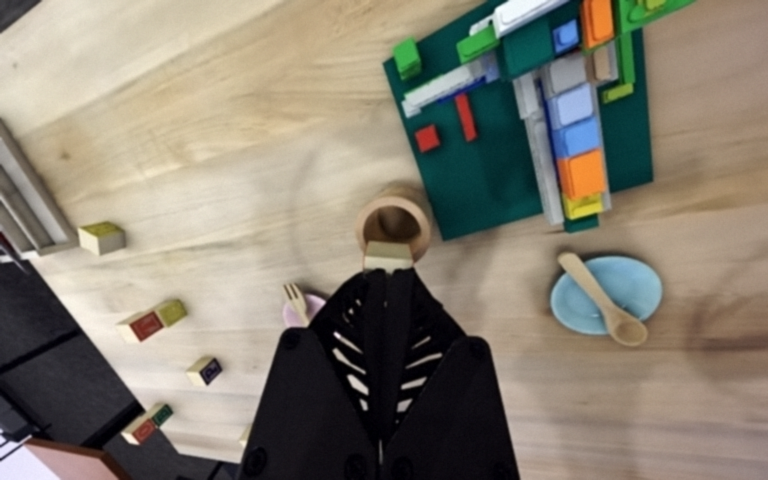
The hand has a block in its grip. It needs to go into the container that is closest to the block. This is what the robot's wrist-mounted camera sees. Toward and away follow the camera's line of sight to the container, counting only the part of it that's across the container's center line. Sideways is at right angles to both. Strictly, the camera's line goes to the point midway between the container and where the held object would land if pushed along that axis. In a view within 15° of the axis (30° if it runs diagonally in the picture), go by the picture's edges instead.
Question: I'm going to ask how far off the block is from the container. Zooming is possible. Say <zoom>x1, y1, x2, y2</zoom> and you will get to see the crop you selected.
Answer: <zoom>340, 160, 480, 300</zoom>
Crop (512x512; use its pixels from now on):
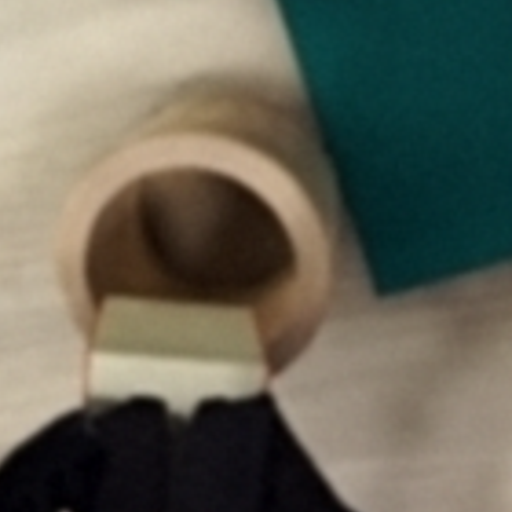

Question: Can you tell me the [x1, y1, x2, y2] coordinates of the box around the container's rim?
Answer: [85, 166, 296, 369]

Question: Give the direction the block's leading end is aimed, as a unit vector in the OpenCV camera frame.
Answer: [0.02, -0.31, 0.95]

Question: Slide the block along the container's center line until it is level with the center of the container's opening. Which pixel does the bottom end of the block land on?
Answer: [184, 344]

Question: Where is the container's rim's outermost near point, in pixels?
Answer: [234, 178]

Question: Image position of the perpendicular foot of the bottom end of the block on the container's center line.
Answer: [176, 294]

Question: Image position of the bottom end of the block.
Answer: [173, 370]

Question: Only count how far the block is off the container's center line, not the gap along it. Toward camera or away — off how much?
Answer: 15.0 mm away from the camera.

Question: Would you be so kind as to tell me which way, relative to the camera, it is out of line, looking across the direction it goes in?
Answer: Away from the camera

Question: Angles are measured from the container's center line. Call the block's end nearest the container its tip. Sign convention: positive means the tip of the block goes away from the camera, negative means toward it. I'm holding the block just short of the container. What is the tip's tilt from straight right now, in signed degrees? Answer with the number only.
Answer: 7

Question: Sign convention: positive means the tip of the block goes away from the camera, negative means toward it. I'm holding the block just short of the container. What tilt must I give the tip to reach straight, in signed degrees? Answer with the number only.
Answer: -7

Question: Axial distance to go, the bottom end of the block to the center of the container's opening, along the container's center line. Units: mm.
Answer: 12.2 mm

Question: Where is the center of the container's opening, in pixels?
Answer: [188, 273]

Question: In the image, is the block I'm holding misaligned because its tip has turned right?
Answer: No

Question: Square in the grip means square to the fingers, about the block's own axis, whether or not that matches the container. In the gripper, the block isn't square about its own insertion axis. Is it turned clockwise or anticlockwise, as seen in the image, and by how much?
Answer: clockwise, 2°

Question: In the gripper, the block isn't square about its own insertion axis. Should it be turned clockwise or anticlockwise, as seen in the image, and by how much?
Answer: anticlockwise, 2°
